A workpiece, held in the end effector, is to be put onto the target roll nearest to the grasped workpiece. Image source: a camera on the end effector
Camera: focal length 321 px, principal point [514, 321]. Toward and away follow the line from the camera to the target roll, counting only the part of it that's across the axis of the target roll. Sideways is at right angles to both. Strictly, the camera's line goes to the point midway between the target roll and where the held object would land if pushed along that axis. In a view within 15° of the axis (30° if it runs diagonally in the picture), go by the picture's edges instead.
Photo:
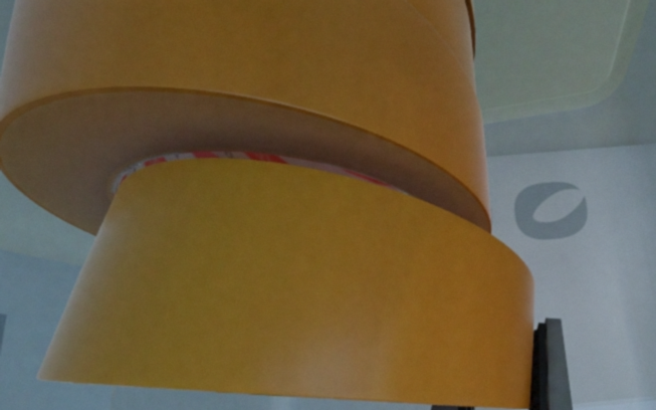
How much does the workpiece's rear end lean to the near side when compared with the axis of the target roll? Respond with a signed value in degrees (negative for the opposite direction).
1
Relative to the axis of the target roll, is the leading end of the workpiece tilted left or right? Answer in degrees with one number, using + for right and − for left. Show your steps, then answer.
Leading end at [371, 279]
30 mm back along its center line: [352, 378]
If it were straight, that would be at [373, 378]
The difference has a component of 20.6 px left
At about 3.85 px/mm, that's 20.6 / 3.85 = 5.4 mm
Its rear end leans asin(5.4 / 30) = 10° that way, so its leading end points right
Final answer: 10
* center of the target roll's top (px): [319, 240]
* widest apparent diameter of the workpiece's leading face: 427 px
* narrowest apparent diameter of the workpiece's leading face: 134 px
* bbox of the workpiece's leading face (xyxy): [118, 157, 534, 322]
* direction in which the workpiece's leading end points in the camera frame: [0.06, -0.97, 0.25]
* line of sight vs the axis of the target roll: 67 degrees
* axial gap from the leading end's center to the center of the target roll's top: 11.4 mm
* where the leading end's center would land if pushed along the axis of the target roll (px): [370, 244]
